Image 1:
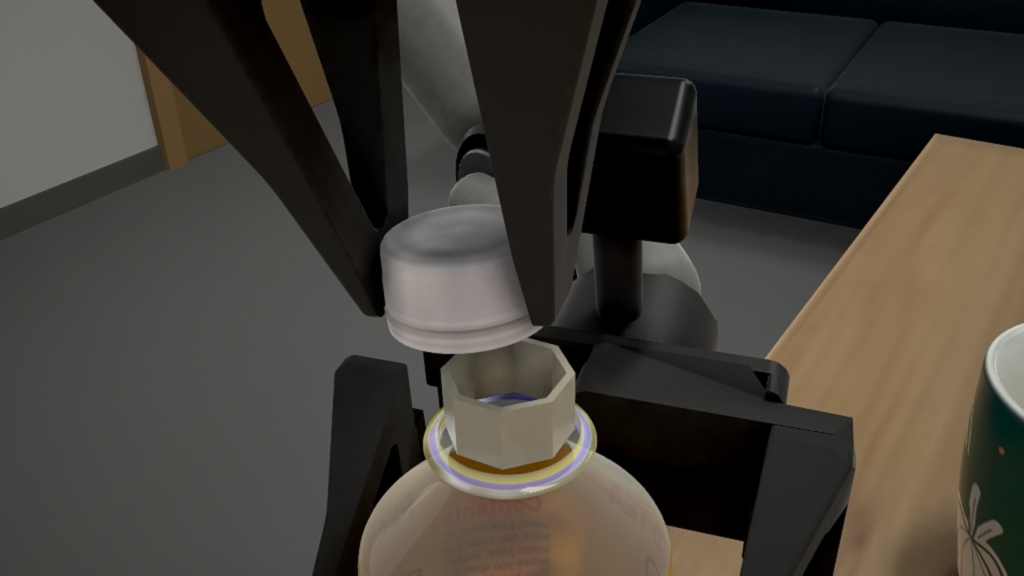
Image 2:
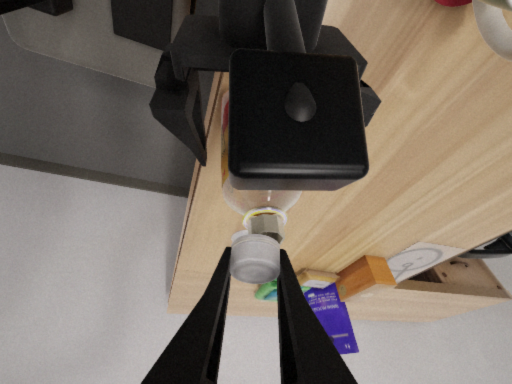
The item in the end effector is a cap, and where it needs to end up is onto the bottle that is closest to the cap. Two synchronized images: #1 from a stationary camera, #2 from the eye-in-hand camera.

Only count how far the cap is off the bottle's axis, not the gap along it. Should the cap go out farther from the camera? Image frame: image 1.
No
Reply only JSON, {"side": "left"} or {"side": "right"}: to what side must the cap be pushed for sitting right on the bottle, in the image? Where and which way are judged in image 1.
{"side": "right"}
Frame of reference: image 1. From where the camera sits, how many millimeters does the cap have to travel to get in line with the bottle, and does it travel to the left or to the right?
6 mm, to the right
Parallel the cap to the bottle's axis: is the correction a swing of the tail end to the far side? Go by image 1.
no
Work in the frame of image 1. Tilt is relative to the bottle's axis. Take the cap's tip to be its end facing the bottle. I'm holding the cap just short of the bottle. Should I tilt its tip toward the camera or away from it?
Away from the camera.
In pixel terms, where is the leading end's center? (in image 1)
(470, 313)
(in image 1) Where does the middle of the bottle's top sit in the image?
(507, 371)
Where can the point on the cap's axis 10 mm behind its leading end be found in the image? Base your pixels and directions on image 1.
(464, 262)
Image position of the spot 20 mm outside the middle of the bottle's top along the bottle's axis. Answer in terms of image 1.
(503, 273)
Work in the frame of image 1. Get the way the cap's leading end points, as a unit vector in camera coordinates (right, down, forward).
[0.09, 0.90, 0.42]
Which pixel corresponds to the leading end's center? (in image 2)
(255, 248)
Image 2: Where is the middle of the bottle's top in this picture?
(266, 240)
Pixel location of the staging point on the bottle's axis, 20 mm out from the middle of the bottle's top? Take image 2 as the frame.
(269, 270)
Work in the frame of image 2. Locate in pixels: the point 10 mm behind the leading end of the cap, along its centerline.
(255, 263)
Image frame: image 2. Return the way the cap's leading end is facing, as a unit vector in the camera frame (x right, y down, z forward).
[0.03, -0.69, 0.72]
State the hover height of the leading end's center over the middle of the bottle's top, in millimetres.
8
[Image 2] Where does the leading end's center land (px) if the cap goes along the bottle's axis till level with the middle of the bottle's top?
(254, 236)
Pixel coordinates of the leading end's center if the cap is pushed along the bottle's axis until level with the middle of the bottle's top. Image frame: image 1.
(473, 351)
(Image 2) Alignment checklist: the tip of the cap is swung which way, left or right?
right
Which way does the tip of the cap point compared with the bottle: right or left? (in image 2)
Right
